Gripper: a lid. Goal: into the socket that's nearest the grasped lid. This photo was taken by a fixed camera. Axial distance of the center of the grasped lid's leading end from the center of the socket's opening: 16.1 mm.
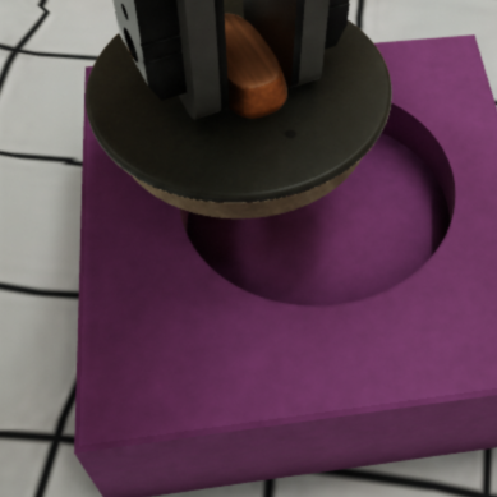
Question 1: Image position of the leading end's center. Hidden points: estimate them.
(245, 124)
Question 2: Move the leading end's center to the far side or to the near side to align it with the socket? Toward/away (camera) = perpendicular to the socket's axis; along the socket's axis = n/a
Near side
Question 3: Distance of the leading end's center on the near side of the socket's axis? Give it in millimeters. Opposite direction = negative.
-5.6
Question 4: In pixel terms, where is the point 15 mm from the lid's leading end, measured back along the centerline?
(240, 70)
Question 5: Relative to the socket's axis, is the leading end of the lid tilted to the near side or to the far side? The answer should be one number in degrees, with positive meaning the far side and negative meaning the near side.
-4
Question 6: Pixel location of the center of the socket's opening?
(318, 186)
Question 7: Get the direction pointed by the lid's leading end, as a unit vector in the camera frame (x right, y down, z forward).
[-0.07, 0.62, 0.78]
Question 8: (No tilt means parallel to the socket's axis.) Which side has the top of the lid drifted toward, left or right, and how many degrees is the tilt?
Right, 2°
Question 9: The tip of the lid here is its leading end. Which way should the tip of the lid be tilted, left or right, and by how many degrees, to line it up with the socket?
Right, 2 degrees
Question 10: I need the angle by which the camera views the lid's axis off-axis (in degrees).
45°
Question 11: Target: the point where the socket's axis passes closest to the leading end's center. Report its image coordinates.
(316, 140)
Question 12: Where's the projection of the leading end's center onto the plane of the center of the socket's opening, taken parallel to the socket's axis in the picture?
(251, 172)
